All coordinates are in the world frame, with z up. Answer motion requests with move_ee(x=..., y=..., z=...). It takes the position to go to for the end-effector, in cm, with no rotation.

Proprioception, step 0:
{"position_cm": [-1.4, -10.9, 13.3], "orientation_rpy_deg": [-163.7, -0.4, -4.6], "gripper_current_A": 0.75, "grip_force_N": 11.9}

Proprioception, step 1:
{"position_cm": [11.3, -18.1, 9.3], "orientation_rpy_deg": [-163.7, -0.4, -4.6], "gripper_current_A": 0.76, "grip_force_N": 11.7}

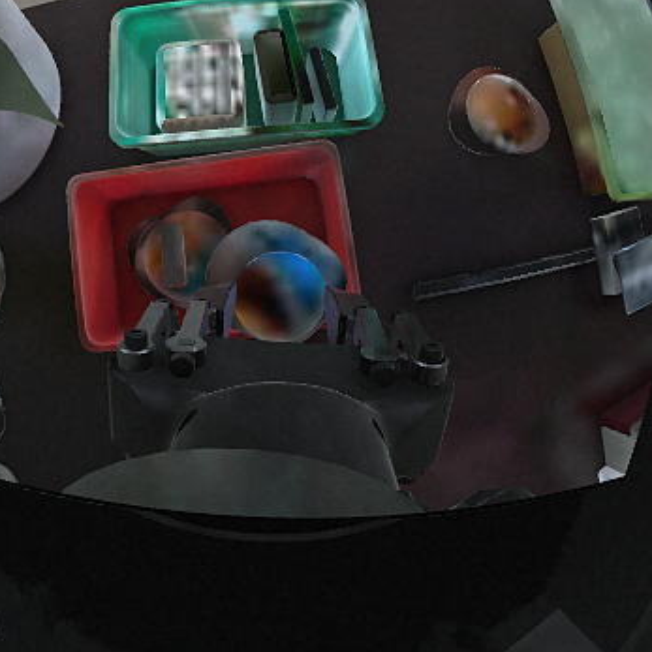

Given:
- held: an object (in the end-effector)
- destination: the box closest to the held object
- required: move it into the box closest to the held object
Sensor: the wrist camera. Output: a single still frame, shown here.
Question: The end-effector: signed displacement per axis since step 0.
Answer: [12.7, -7.2, -4.0]
